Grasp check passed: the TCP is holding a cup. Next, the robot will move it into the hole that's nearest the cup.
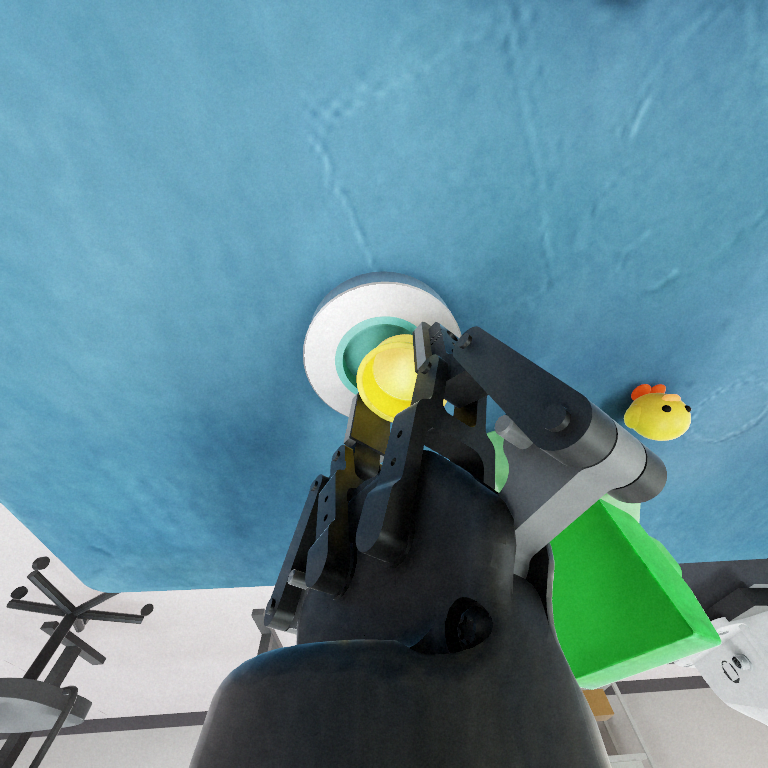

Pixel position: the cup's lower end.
(407, 369)

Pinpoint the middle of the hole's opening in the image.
(384, 362)

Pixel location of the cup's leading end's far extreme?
(410, 401)

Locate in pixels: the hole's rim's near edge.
(377, 324)

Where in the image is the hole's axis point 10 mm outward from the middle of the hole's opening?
(385, 372)

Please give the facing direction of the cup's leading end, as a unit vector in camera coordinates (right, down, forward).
[0.20, -0.49, 0.85]

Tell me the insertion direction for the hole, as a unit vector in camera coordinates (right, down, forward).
[-0.05, -0.55, 0.84]

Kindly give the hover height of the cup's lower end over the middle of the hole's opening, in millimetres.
5.4

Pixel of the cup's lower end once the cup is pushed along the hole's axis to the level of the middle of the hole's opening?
(406, 364)

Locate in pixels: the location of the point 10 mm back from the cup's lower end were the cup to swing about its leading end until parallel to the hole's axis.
(409, 379)

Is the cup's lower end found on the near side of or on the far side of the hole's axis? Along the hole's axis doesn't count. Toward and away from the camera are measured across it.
Far side

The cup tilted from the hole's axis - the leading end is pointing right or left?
Right

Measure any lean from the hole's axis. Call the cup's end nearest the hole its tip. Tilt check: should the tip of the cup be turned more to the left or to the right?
left

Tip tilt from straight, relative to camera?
5° away from the camera.

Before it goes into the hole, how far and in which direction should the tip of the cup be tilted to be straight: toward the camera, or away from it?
5° toward the camera
